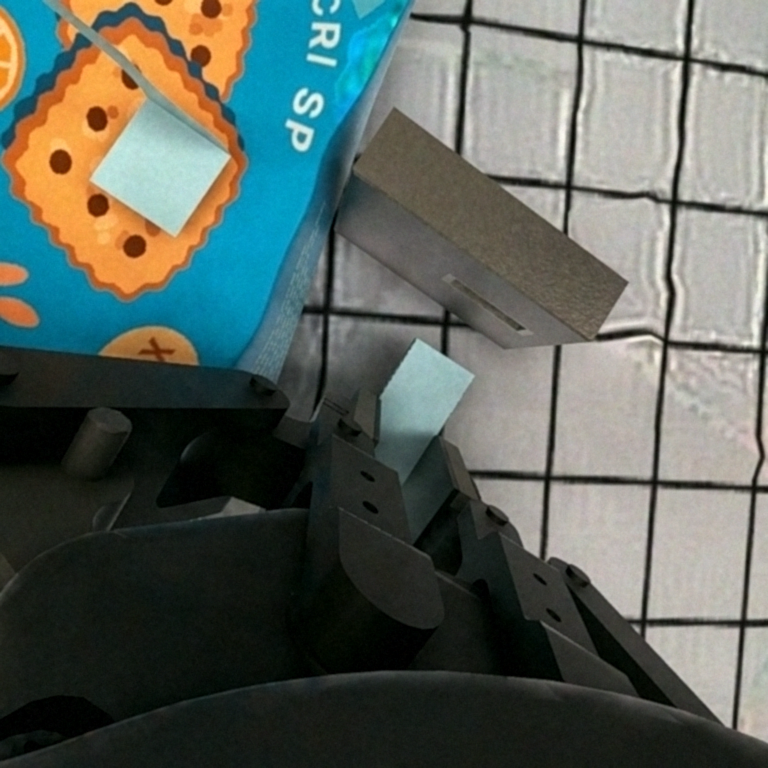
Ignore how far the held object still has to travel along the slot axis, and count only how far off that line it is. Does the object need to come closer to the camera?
Yes.

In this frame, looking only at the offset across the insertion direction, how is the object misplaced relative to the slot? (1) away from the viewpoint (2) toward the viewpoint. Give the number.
1

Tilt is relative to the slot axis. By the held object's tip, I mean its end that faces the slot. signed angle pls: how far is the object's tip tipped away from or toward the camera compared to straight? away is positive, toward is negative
-6°

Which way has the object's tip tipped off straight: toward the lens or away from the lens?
Toward the lens, by 6°.

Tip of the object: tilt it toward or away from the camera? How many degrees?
Away, 6°

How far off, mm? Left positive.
2.1 mm

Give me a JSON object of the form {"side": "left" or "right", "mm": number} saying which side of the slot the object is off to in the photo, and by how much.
{"side": "left", "mm": 2.1}
